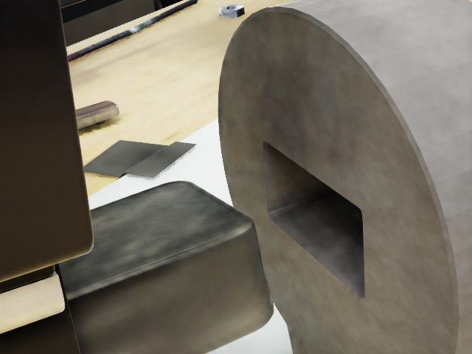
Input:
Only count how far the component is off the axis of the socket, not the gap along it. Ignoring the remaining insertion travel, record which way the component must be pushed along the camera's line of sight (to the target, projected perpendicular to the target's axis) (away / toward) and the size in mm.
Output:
Away, 2 mm

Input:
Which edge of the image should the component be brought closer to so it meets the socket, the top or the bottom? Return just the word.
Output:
bottom

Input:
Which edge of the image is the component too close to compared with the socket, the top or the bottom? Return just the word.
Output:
top

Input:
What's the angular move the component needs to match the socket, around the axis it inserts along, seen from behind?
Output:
10 degrees clockwise

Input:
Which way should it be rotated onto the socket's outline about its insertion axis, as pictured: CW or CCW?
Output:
CW

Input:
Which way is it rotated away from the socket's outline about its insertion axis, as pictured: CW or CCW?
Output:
CCW
